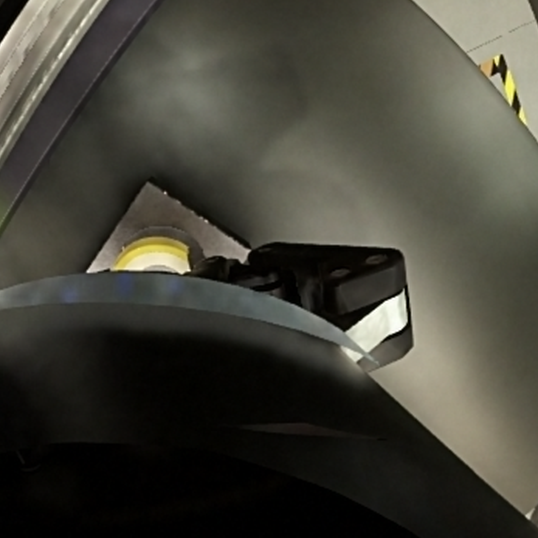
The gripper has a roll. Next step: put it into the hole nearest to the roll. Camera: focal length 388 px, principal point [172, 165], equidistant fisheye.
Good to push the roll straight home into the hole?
No. Swing the roll's tail end 4.3° to the left, pivoting on its leading end. Then guide it straight in.

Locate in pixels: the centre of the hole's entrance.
[162, 265]

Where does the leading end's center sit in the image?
[158, 276]

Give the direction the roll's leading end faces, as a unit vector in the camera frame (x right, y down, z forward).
[-0.01, -0.07, 1.00]

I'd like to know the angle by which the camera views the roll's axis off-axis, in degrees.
20.5

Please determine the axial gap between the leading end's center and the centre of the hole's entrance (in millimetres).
15

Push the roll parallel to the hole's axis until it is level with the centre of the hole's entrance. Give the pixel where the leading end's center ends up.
[162, 265]
